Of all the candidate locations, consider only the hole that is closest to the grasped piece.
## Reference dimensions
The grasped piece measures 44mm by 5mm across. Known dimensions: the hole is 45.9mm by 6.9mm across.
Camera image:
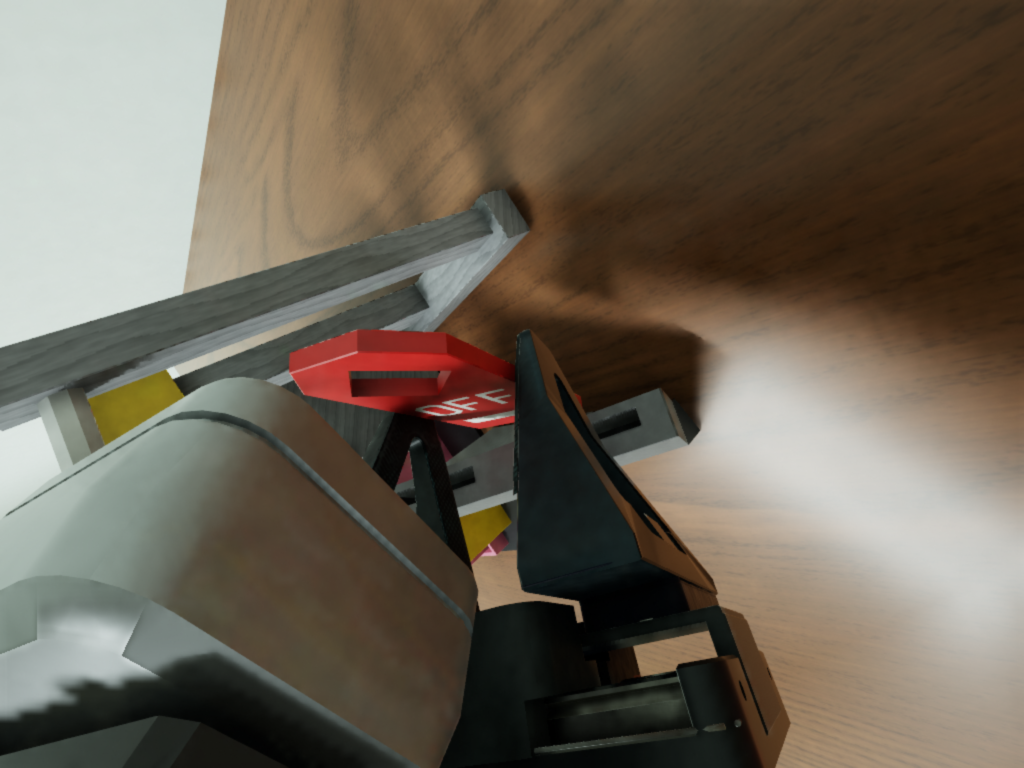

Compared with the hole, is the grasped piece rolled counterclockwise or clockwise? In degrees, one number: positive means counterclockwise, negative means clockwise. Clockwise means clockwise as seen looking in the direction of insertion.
-10
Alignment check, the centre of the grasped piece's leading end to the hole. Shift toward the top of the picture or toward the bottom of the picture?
Down
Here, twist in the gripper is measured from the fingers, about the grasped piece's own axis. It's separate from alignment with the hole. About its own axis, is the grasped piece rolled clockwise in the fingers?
Yes
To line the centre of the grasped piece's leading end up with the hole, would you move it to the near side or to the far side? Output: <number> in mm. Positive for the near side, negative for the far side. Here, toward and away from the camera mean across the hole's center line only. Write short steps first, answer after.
Leading end at [527, 413], hole at [577, 437]
Gap along the axis ≈ 2.7 mm
Pushed straight in, it lands at [530, 414]
Its miss has a component of 52.2 px to the far side
Scale that way ≈ 2.44 px/mm
Offset = 52.2 / 2.44 = 21.4 mm
So: 21.4
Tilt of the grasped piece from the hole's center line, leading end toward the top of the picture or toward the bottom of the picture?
Up
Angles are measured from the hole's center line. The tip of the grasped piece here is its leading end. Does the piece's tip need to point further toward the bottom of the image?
Yes
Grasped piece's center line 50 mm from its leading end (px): [450, 390]
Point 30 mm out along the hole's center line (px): [544, 423]
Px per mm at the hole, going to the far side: 2.6
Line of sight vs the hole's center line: 21°
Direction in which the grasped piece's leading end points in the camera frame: [0.47, 0.19, 0.86]
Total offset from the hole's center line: 21.4 mm
